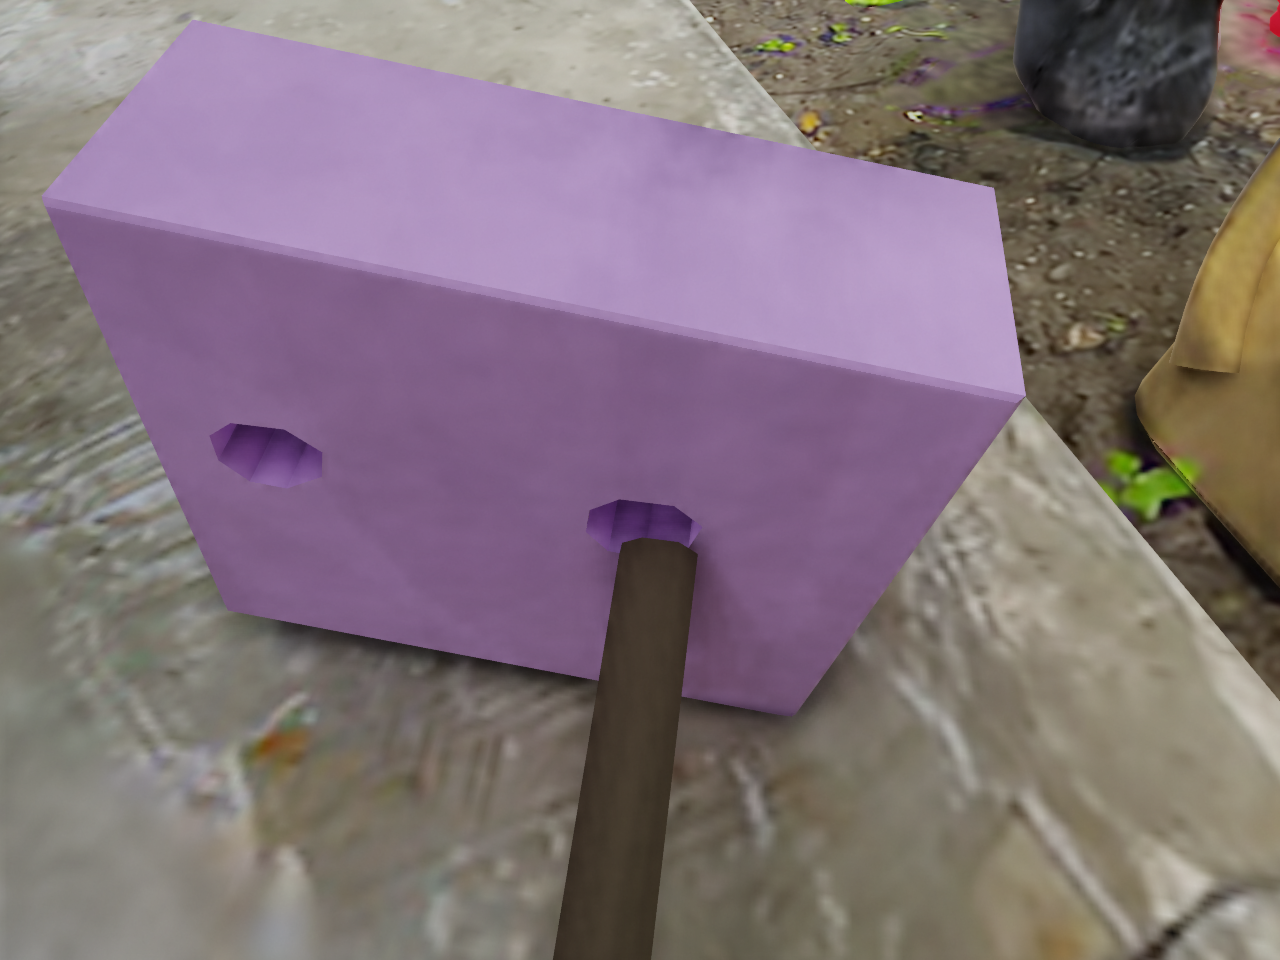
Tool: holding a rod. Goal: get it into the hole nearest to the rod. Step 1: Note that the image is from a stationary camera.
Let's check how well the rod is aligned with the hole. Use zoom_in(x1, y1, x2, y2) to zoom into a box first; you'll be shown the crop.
zoom_in(400, 300, 870, 770)
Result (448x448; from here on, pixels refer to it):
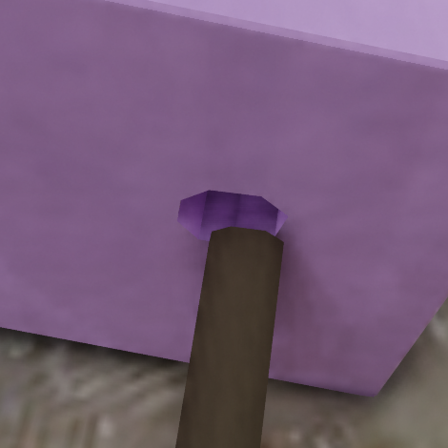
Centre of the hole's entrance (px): (231, 219)
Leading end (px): (245, 242)
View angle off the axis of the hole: 56 degrees
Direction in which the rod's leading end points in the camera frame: [0.13, -0.83, 0.55]
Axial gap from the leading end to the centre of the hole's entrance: 2.7 mm
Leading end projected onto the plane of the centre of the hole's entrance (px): (247, 228)
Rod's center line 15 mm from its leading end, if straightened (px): (233, 327)
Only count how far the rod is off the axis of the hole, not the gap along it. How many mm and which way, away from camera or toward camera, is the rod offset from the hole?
1.9 mm away from the camera.
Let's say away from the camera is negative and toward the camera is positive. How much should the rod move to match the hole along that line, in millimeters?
+1.9 mm
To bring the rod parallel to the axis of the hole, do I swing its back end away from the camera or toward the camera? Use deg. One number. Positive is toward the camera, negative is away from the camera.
4
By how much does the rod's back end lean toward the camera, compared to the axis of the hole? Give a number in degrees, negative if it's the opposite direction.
-4
